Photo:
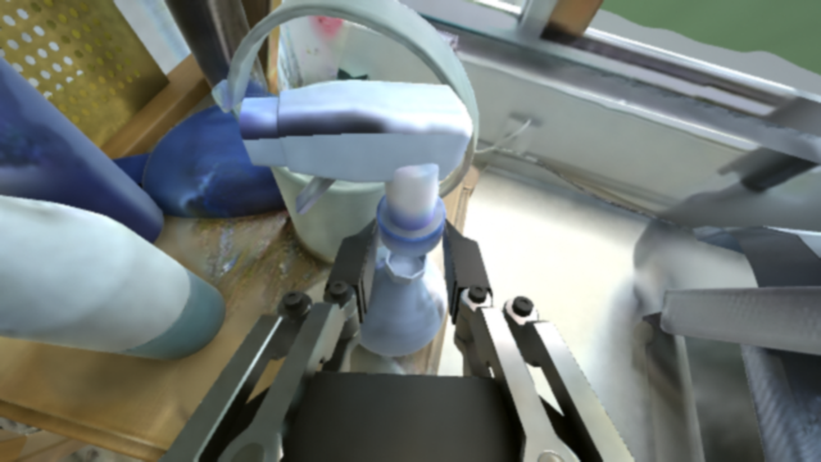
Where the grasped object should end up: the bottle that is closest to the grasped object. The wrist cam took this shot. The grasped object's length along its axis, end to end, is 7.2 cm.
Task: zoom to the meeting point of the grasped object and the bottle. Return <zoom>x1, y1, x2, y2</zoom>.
<zoom>310, 110, 580, 380</zoom>
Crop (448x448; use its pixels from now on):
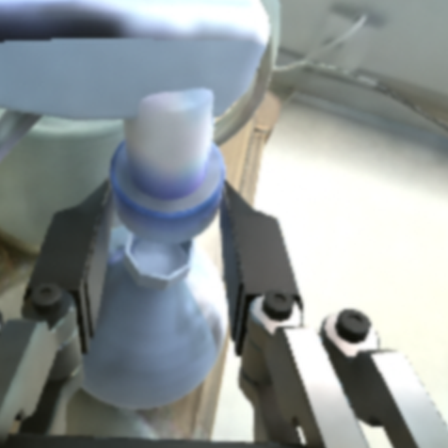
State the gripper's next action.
Tilt the grasped object's tail end 7° right, pivoting on its bottom. Shift the grasped object 2.7 mm right. Then push it straight on.
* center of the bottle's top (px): (160, 246)
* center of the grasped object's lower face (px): (167, 196)
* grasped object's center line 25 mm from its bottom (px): (168, 146)
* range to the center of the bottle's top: 17.7 cm
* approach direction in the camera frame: [-0.13, 0.49, 0.86]
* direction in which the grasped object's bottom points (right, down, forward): [-0.01, 0.52, 0.86]
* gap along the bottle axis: 36.6 mm
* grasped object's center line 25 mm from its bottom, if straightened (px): (179, 148)
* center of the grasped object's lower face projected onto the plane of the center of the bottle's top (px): (153, 245)
